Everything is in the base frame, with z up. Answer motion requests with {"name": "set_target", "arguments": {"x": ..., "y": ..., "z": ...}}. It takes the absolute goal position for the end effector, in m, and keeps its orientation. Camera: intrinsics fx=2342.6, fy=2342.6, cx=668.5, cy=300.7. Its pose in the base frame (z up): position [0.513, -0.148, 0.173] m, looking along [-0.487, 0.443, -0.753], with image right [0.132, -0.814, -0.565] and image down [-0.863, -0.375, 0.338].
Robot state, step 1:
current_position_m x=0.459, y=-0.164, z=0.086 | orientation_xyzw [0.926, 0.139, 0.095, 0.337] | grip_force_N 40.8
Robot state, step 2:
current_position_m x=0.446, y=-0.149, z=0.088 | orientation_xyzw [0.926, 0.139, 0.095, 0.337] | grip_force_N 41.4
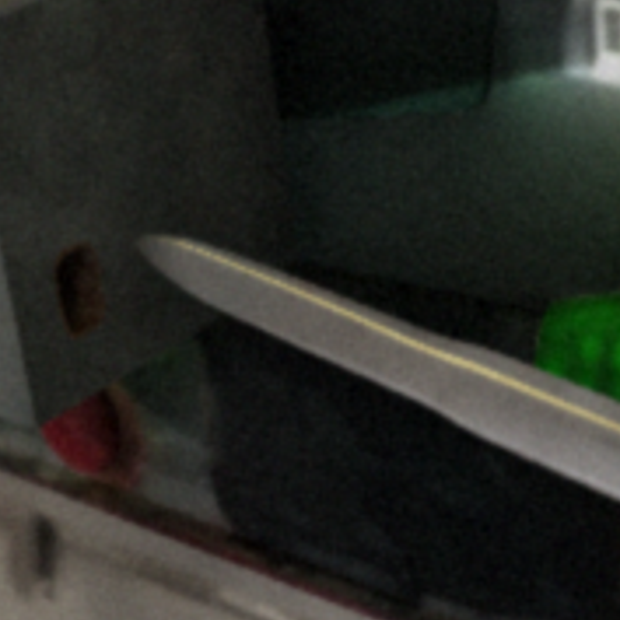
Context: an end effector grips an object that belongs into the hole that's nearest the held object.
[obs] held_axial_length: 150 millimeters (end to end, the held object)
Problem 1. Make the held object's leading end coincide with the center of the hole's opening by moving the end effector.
{"name": "set_target", "arguments": {"x": 0.444, "y": -0.148, "z": 0.094}}
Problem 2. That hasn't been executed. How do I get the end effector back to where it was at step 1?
{"name": "set_target", "arguments": {"x": 0.459, "y": -0.164, "z": 0.086}}
